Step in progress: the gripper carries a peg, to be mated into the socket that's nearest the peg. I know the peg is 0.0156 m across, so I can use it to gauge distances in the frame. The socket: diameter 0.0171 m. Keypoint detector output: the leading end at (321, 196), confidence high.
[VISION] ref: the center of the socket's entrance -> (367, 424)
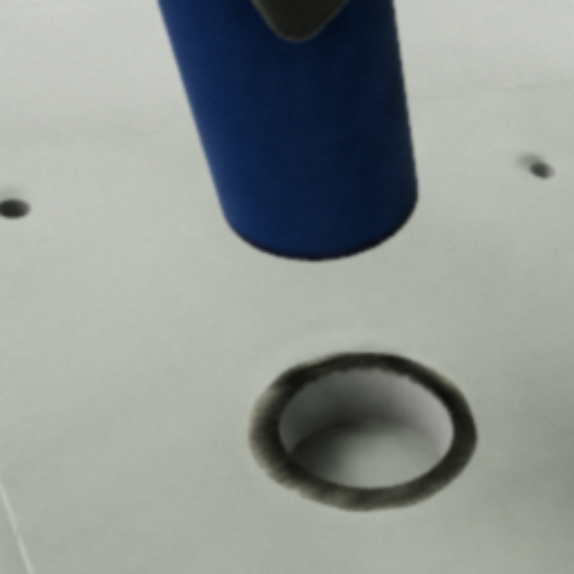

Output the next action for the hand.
Tilt the peg's back end 8° right and 6° away from the camera, pivoting on its leading end. Shift the peg 3.9 mm right and 2.8 mm away from the camera. Then slide it straight in.
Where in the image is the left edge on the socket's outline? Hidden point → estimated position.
(278, 423)
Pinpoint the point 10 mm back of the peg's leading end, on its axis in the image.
(299, 95)
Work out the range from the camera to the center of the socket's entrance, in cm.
13.1 cm
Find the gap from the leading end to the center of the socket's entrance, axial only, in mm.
29.6
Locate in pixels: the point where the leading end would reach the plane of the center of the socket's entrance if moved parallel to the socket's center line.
(327, 444)
